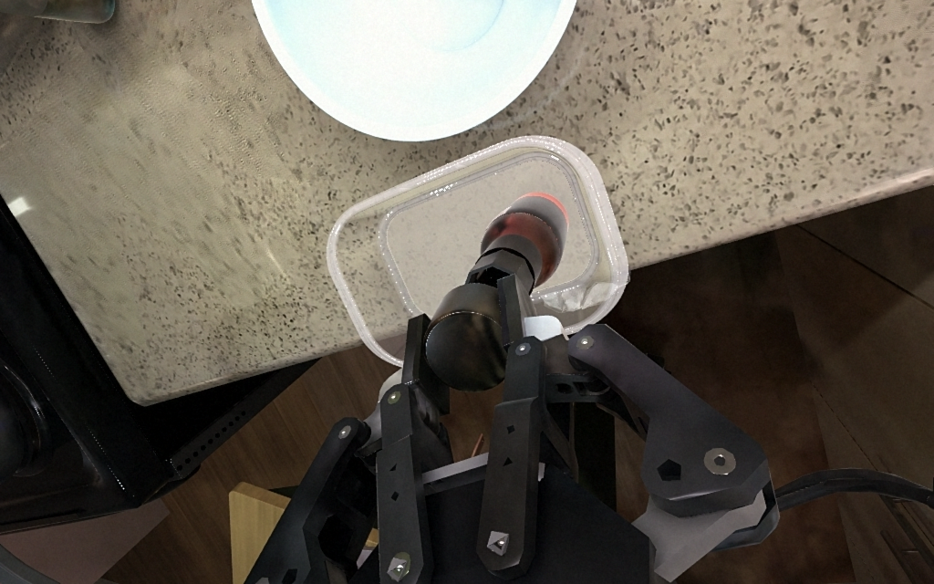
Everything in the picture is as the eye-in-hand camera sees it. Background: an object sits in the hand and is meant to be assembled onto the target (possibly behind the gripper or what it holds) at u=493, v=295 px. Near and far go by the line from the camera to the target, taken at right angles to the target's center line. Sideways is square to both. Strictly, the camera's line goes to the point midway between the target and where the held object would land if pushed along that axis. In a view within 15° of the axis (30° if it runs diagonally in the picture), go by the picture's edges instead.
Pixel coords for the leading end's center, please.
[477, 322]
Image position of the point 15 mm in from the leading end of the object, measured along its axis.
[472, 339]
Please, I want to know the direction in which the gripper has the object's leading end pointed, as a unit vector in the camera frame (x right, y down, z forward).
[0.14, -0.38, 0.91]
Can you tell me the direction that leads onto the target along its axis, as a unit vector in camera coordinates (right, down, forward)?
[0.26, -0.34, 0.90]
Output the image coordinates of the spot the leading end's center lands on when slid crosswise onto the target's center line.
[484, 311]
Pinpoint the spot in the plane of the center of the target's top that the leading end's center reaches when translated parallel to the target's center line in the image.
[487, 305]
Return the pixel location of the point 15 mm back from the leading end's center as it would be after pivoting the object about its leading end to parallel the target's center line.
[467, 338]
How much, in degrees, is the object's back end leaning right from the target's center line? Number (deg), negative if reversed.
7.2
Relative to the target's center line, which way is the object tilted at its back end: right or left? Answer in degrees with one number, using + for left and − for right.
-7.2
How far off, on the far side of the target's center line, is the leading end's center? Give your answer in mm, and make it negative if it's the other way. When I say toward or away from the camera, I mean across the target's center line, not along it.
5.9
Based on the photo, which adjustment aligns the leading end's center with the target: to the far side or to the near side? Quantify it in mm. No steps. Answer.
near side, 5.9 mm
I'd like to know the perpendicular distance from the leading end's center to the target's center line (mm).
5.9 mm
